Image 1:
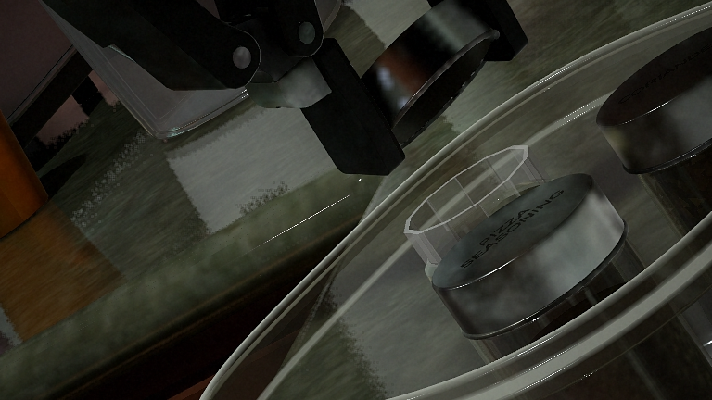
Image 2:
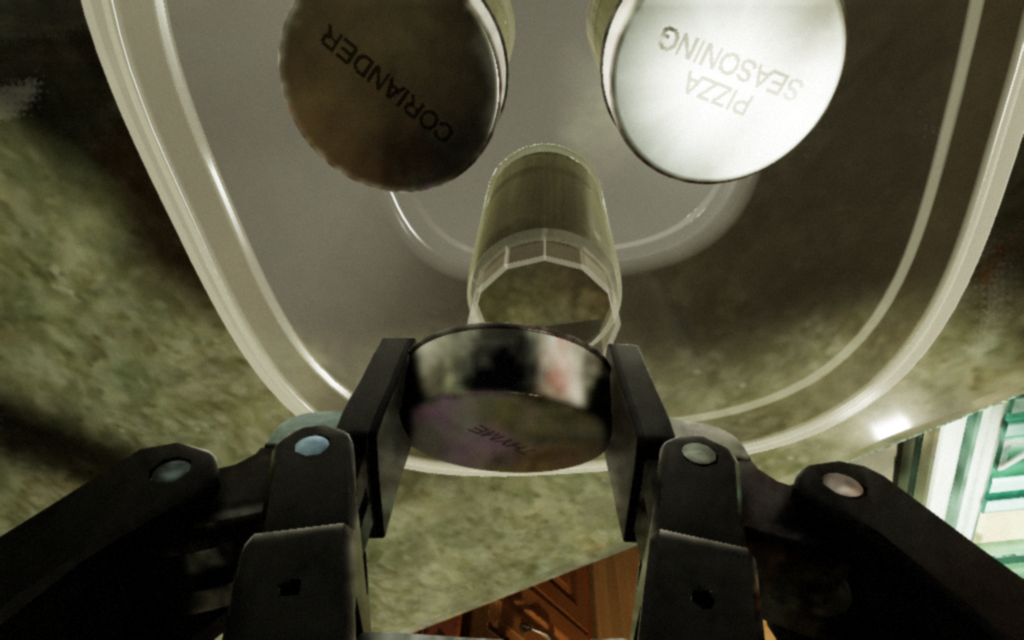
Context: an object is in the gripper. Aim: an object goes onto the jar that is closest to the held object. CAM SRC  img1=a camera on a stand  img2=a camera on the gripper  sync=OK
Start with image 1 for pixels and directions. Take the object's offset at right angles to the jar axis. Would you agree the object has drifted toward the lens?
No
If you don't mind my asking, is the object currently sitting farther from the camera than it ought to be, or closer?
farther
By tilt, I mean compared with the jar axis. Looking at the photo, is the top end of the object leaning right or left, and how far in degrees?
Left, 12°
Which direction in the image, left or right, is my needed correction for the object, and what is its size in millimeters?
Left, 7 mm
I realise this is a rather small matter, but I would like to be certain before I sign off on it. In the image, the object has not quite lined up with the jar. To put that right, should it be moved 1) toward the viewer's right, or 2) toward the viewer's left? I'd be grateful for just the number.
2
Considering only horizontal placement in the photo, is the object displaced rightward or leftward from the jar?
It's displaced rightward.
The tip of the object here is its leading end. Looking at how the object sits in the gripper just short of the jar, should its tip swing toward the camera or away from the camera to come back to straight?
Its tip should swing 21° away from the camera.
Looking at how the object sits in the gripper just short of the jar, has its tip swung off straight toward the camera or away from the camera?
Its tip has swung 21° toward the camera.
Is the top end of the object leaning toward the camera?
No
